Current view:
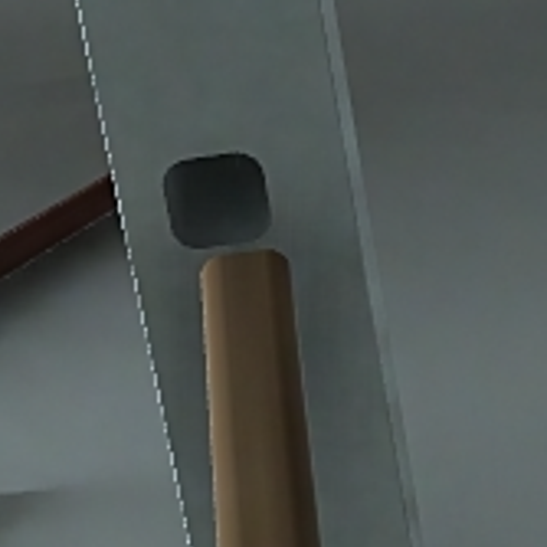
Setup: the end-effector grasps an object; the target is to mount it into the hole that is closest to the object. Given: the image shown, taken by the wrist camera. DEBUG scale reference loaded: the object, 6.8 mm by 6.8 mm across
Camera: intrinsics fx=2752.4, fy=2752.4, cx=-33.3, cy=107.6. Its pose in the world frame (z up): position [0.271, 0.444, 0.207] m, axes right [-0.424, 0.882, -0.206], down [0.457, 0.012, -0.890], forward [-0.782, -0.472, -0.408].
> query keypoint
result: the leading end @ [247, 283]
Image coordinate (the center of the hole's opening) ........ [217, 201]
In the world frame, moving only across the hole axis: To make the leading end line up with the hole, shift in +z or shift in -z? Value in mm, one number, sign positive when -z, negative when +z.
-4.4

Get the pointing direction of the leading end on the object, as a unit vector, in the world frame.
[-0.92, -0.38, 0.07]

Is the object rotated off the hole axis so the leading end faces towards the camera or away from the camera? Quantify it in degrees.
Towards, 4°

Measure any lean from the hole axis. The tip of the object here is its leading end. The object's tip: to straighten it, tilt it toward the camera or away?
Away, by 4°.

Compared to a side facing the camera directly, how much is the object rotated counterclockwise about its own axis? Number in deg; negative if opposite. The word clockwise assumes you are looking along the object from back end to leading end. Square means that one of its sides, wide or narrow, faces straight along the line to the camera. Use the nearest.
3

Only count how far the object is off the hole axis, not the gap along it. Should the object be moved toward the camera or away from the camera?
toward the camera

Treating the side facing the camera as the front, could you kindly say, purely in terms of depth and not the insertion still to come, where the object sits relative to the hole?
Behind it

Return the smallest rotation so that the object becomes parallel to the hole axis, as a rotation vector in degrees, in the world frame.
[2, -4, -1]

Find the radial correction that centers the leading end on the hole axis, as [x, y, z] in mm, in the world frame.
[0.6, -1.5, 4.4]

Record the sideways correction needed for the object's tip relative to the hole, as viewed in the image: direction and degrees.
Right, 2°

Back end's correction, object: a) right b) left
b

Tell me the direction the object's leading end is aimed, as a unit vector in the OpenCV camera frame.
[0.04, -0.49, 0.87]

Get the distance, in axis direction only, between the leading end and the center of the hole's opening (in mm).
5.9 mm

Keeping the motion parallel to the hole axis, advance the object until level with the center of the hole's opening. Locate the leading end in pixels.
[246, 246]

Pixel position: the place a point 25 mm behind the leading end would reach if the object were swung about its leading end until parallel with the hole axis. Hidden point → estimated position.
[253, 462]

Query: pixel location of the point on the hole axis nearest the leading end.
[217, 236]
